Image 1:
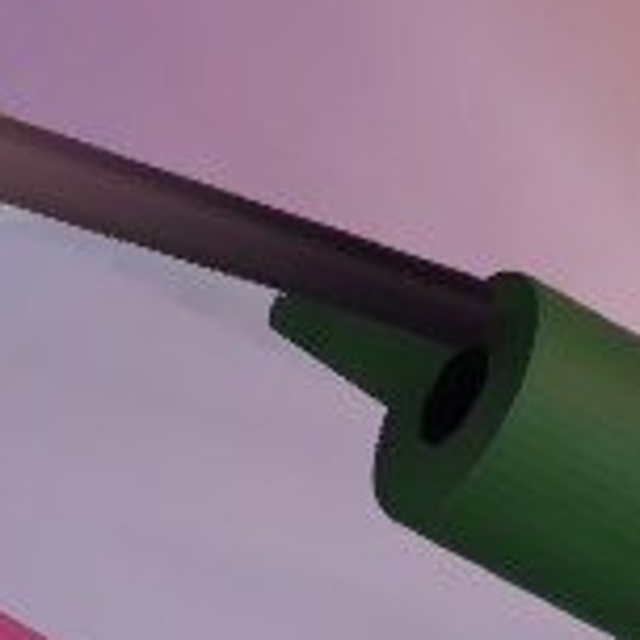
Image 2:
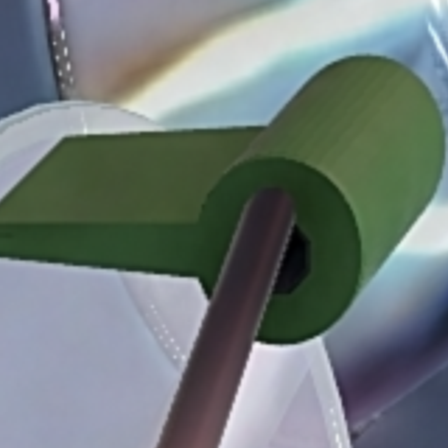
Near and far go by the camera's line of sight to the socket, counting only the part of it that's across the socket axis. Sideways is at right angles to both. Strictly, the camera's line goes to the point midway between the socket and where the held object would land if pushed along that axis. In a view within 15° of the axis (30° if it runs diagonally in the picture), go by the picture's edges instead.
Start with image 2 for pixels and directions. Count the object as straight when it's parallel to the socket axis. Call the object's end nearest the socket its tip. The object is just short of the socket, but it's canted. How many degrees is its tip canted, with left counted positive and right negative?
+15°

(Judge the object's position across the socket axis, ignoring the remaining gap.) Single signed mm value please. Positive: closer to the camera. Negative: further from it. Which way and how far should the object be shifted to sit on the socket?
-4

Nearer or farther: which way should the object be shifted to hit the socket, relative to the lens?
Farther
